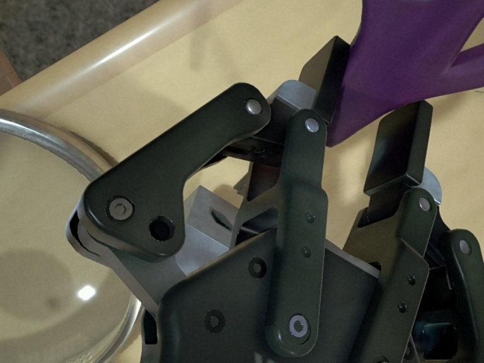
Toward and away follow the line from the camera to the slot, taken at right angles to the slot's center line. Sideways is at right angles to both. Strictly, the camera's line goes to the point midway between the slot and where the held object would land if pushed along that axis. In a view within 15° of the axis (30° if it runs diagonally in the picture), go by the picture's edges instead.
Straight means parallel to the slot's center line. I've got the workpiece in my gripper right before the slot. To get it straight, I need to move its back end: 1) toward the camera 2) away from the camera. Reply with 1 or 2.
2
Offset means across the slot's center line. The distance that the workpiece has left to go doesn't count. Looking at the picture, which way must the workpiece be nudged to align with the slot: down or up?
Down
